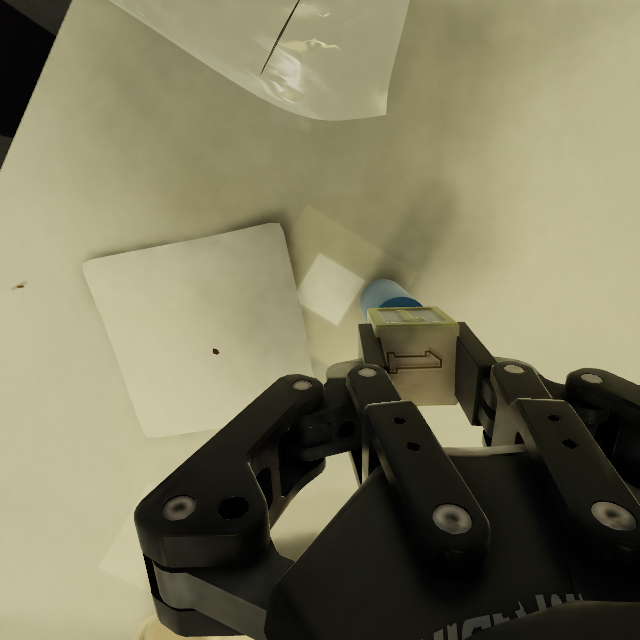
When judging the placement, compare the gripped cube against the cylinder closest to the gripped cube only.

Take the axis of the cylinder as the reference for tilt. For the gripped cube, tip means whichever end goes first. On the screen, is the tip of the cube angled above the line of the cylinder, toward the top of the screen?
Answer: No

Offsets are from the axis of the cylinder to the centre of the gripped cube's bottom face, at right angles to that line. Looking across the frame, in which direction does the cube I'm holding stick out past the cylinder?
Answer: To the left.

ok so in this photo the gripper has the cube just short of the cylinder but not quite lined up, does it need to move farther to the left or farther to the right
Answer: farther to the right

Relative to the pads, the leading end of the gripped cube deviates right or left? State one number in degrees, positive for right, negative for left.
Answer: 0

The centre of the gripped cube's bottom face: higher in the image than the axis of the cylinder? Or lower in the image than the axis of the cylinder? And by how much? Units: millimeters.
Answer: higher, 1.6 mm

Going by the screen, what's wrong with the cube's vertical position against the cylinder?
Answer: It's high
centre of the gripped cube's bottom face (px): (402,342)
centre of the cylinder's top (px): (400,325)
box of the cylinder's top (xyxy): [371, 296, 429, 353]
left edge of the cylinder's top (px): (371,325)
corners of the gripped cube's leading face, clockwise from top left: (366,307), (438,304), (437,375), (368,378)
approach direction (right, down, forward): [-0.01, -0.24, 0.97]
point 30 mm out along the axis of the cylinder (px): (413,343)
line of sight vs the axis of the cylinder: 18°
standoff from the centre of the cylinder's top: 33.6 mm
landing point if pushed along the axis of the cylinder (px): (389,322)
